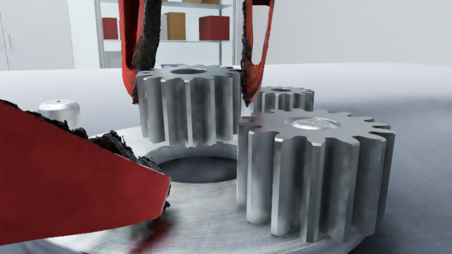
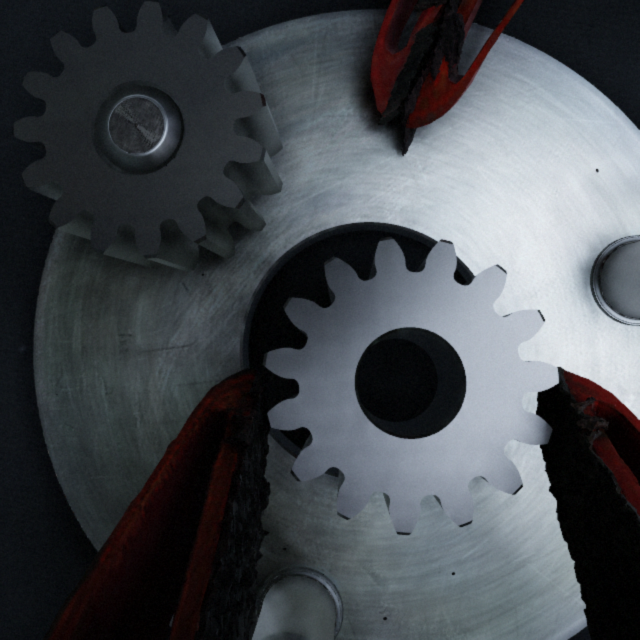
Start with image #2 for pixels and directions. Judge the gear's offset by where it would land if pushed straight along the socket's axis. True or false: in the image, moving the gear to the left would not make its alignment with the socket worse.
True
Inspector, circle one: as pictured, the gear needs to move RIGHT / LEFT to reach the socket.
Left
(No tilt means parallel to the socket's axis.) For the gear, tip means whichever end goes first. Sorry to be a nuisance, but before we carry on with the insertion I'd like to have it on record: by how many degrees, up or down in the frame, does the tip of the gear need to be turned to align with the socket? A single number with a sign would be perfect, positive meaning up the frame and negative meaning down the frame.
+4°
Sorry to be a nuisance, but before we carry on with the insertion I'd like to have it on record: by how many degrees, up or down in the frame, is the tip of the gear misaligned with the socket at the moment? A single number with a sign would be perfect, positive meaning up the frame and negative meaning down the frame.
-4°
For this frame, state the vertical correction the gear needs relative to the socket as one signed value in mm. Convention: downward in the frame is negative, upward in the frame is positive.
+5 mm
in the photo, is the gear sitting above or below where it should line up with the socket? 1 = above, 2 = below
2
